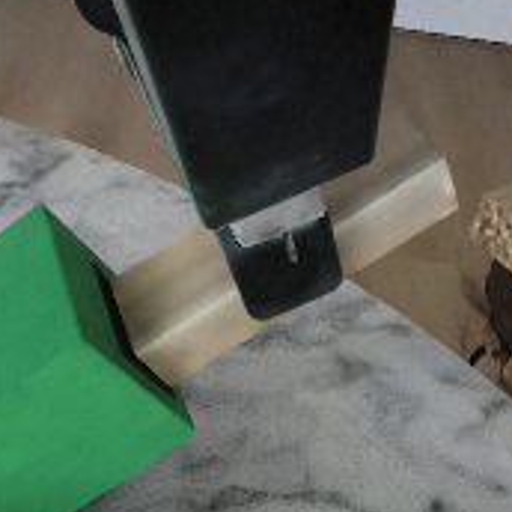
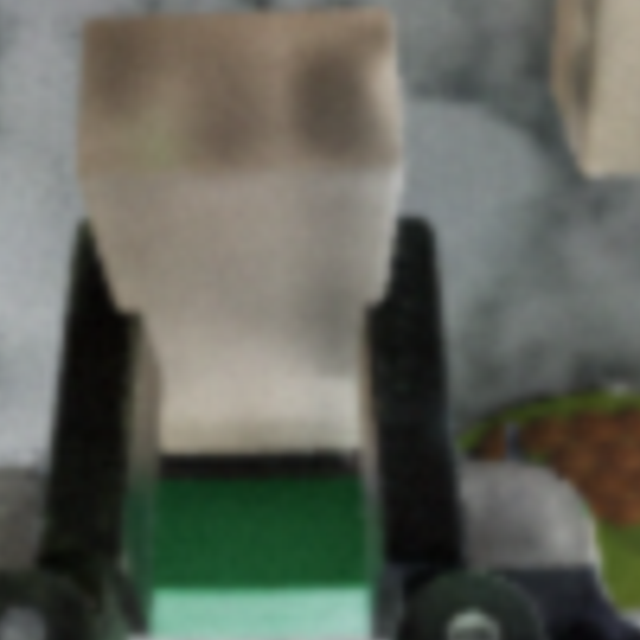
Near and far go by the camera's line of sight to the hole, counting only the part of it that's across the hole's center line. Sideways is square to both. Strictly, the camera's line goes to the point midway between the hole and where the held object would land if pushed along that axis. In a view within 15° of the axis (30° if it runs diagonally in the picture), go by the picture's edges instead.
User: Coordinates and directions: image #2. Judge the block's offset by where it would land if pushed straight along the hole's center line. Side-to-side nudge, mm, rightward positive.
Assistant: -2.3 mm
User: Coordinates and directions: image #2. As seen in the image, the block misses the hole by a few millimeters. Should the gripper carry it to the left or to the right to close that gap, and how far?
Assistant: To the left, 2.3 mm
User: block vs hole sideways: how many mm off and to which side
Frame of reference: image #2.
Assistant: 2.3 mm, right
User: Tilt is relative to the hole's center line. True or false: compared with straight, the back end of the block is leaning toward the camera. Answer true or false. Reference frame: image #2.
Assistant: false
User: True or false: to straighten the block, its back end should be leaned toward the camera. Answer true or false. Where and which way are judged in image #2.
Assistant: true
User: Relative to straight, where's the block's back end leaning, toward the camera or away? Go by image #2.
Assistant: It's leaning away from the camera.
